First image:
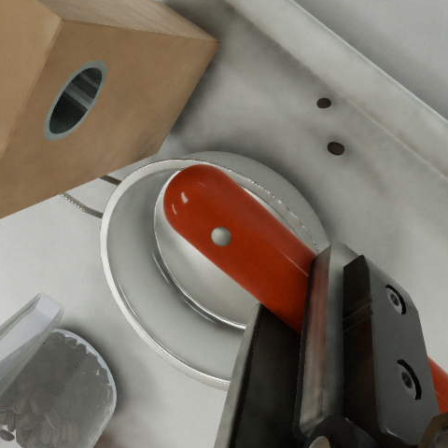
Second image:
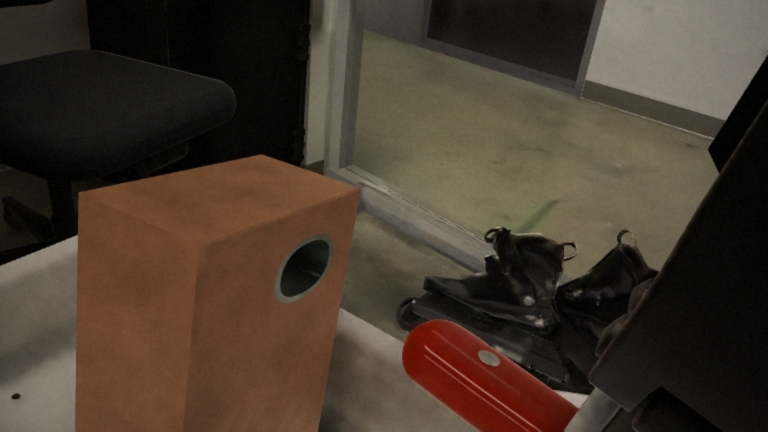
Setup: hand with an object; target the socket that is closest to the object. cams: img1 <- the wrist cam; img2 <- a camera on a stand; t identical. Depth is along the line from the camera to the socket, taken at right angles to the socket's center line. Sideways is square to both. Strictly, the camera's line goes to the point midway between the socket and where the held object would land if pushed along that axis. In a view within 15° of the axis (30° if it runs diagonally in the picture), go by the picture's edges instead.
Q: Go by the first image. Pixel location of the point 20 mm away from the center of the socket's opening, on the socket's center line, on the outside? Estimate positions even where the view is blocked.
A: [139, 149]
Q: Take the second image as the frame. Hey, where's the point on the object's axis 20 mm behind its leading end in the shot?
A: [491, 391]
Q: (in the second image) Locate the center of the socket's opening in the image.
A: [306, 267]
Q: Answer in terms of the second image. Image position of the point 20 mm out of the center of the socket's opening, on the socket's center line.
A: [381, 299]
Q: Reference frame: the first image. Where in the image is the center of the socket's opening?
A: [76, 101]
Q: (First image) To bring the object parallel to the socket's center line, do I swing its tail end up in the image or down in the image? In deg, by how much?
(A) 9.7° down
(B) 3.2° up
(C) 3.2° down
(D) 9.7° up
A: B
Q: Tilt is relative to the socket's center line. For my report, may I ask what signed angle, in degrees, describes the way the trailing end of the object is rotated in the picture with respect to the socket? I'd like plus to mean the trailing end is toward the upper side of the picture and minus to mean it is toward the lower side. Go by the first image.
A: -3.2°
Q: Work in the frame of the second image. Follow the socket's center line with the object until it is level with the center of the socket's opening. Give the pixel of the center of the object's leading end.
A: [298, 284]
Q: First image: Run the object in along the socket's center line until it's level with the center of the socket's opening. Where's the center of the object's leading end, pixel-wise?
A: [82, 107]
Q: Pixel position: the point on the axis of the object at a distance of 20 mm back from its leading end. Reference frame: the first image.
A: [237, 233]
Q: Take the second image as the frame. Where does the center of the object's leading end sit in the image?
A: [411, 334]
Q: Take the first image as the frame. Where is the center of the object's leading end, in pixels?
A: [172, 177]
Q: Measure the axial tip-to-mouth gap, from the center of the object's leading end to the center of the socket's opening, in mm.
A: 29.3 mm
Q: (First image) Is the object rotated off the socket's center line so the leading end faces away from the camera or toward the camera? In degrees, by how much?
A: Toward, 11.4°
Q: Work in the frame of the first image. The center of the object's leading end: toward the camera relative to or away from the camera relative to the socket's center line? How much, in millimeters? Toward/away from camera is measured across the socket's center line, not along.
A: Away, 4.2 mm
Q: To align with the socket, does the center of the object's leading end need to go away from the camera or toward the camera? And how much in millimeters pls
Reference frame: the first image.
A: Toward, 4.2 mm
